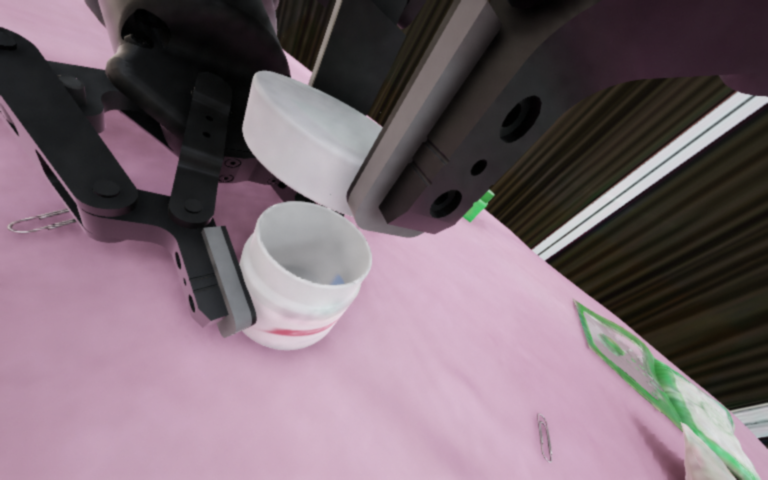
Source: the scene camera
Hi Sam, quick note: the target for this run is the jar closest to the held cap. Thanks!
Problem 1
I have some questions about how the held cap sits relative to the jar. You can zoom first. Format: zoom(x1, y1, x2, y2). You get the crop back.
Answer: zoom(170, 90, 460, 380)
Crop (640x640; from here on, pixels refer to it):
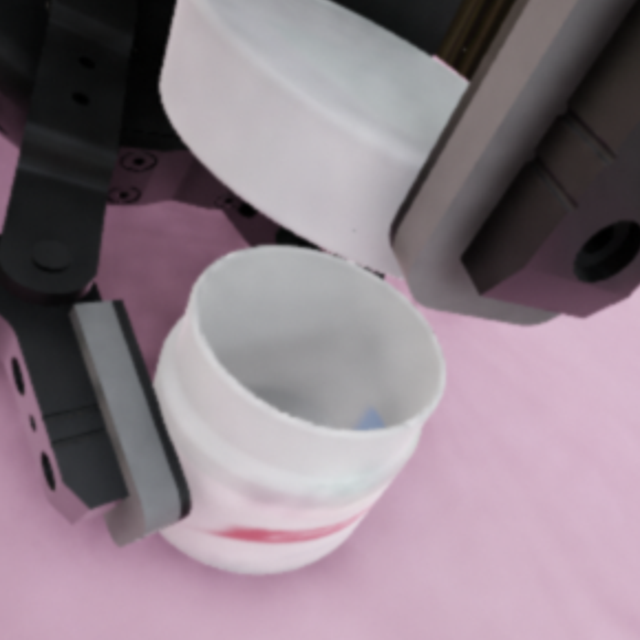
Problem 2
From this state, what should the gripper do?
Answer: Move the held cap 5 mm to the right. Then push it straight on.
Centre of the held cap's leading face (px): (375, 169)
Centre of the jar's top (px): (335, 327)
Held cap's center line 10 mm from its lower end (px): (405, 106)
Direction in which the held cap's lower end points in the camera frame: [-0.51, 0.69, 0.52]
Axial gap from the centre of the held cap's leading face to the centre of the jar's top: 29 mm
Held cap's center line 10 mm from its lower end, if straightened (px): (404, 106)
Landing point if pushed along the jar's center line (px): (309, 310)
